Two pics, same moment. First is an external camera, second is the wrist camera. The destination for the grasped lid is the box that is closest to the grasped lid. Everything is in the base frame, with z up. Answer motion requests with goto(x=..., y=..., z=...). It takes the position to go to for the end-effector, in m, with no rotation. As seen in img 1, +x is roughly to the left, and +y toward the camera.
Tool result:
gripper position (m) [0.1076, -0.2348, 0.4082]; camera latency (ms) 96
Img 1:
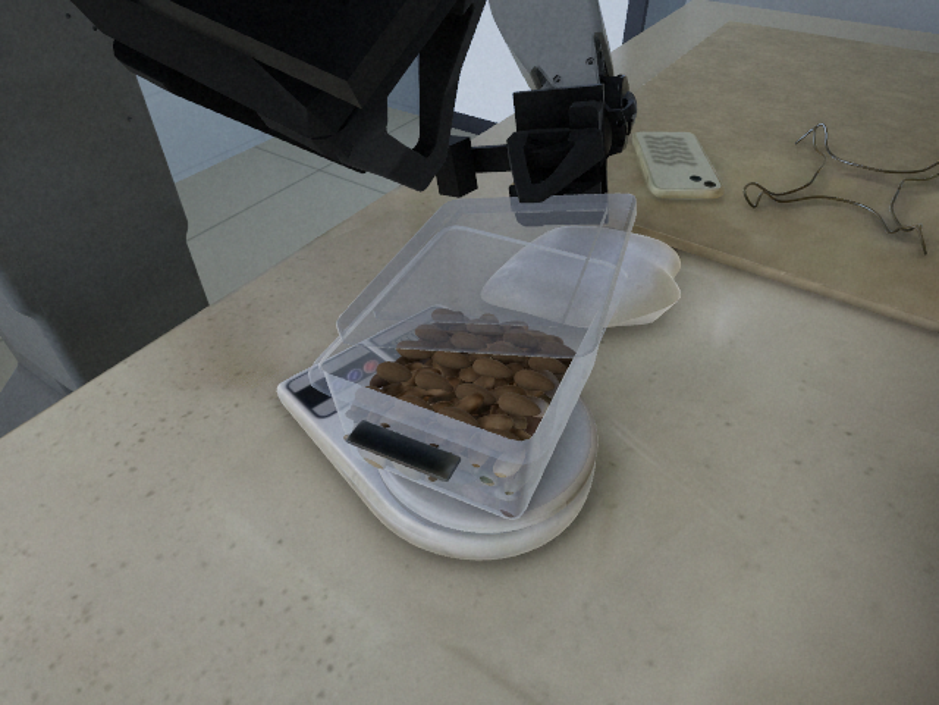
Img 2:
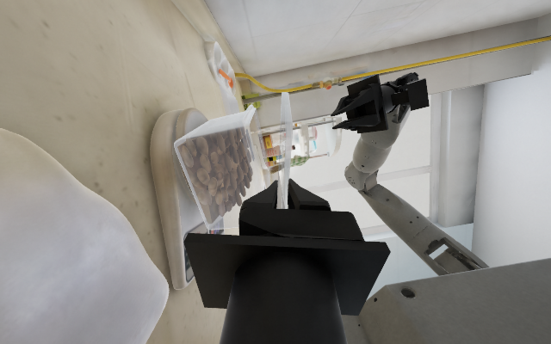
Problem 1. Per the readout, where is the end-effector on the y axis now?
-0.2348
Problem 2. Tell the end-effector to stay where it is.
goto(x=0.1076, y=-0.2348, z=0.4082)
